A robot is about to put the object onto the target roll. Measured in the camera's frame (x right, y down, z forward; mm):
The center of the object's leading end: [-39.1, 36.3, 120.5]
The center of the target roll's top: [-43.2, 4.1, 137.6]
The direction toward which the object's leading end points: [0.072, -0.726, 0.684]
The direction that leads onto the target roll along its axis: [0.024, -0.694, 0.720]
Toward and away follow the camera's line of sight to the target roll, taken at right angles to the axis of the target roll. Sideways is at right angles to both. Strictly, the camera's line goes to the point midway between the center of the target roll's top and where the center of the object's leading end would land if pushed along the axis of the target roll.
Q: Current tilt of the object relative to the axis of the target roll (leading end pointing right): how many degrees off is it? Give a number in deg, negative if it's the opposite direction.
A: 1

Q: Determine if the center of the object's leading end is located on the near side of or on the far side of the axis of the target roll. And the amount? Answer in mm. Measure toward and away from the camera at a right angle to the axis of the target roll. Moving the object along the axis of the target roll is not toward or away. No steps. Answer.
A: Far side, 8.5 mm

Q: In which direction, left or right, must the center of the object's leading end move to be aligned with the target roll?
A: Left

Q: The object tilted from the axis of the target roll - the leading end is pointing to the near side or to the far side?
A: Near side
